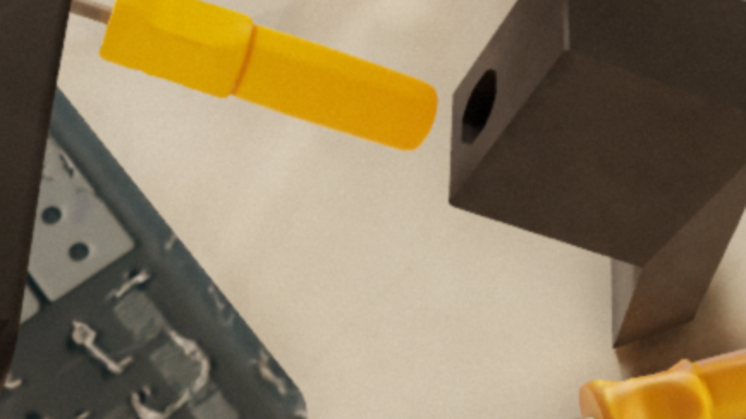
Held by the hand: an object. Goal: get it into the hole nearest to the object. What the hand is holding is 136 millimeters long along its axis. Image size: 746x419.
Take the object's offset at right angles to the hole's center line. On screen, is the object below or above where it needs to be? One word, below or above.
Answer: below
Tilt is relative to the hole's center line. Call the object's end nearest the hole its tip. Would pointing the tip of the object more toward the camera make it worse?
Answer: Yes
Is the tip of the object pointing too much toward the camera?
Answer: Yes
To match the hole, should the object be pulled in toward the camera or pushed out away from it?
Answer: Pushed out
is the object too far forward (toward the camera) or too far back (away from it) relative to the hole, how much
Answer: too far forward, 1.6 mm
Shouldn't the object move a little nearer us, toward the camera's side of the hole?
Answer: No
